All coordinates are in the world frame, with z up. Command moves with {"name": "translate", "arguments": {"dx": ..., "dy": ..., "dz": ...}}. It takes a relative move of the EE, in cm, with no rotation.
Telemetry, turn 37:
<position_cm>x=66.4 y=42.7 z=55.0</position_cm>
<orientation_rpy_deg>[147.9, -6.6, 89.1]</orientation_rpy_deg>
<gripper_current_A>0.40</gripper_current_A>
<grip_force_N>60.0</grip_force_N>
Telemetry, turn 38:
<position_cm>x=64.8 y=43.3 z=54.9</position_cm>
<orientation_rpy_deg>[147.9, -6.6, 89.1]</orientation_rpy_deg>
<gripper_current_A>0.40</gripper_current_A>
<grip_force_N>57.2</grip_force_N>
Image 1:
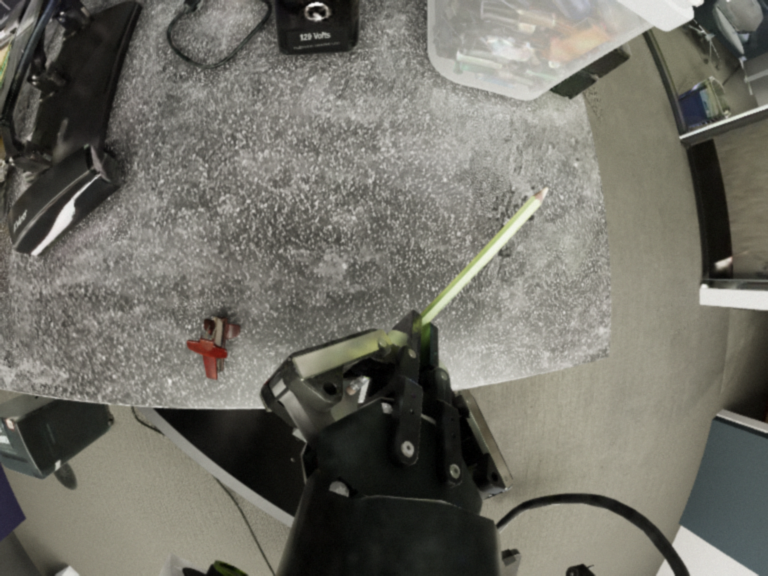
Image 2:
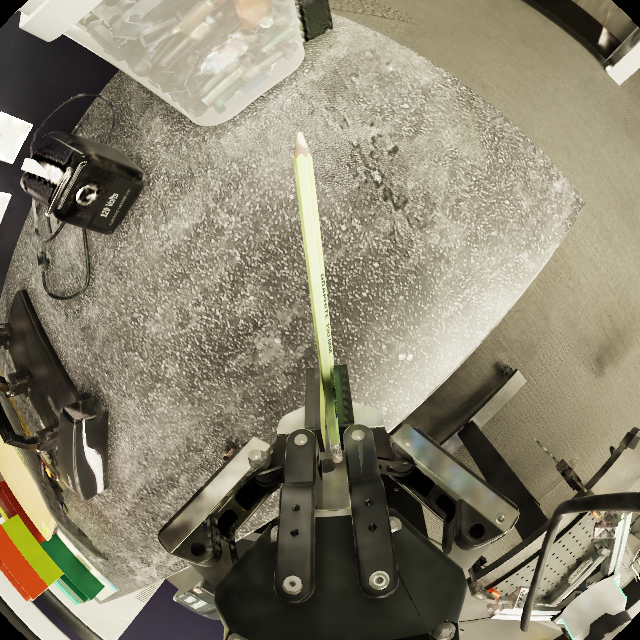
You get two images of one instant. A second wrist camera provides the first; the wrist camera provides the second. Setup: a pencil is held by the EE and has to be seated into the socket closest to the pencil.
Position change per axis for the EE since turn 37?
x=-1.6 y=0.6 z=-0.1
